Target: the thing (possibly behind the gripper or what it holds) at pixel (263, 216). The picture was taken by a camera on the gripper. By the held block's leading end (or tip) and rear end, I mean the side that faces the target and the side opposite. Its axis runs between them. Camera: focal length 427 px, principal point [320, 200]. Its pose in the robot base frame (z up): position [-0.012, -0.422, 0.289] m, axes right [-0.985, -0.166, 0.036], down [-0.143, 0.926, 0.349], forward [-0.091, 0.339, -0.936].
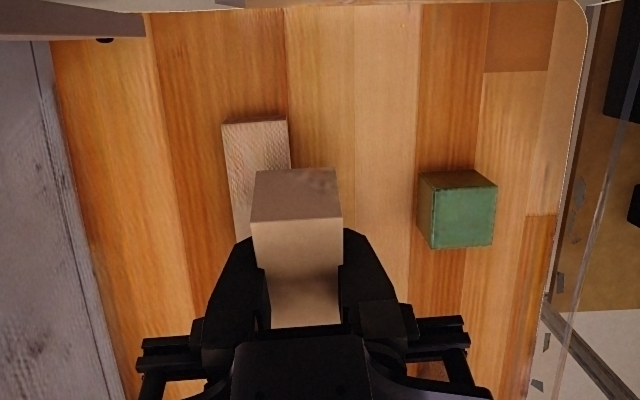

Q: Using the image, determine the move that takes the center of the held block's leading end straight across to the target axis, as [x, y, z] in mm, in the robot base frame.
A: [16.9, 9.1, 0.0]

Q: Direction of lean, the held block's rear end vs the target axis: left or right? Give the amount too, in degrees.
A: right, 3 deg

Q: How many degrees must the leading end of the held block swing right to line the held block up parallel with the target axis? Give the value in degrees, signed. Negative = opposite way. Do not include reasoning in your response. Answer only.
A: +3

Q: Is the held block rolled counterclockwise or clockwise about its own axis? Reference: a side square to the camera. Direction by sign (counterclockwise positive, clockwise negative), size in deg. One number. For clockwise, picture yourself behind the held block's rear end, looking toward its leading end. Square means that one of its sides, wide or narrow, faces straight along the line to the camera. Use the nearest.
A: +3

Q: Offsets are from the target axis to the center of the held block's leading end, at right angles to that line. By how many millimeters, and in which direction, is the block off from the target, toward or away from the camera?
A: 8.8 mm toward the camera

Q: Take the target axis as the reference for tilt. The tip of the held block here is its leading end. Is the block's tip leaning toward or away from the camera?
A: It's leaning toward the camera.

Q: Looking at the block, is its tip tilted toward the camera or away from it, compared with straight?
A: toward

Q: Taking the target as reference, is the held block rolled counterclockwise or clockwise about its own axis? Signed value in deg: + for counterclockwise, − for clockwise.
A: 0

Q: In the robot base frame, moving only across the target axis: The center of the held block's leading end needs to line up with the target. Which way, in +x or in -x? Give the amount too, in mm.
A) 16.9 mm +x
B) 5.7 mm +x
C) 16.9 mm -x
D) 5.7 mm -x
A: A

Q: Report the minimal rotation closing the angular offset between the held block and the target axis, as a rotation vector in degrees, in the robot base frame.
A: [17, 4, 0]

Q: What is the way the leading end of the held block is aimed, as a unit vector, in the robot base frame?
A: [0.06, -0.30, -0.95]
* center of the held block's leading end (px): [301, 229]
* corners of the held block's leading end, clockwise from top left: [255, 169], [335, 165], [337, 277], [273, 281]
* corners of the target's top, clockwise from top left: [219, 123], [286, 119], [301, 295], [243, 299]
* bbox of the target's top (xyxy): [219, 119, 301, 299]
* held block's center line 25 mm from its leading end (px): [301, 276]
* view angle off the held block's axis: 42 deg
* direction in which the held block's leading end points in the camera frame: [-0.05, -0.62, 0.78]
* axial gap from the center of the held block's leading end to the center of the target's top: 30.0 mm
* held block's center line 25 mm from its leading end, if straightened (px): [300, 259]
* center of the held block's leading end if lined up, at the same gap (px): [257, 244]
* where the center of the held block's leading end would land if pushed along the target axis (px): [301, 203]
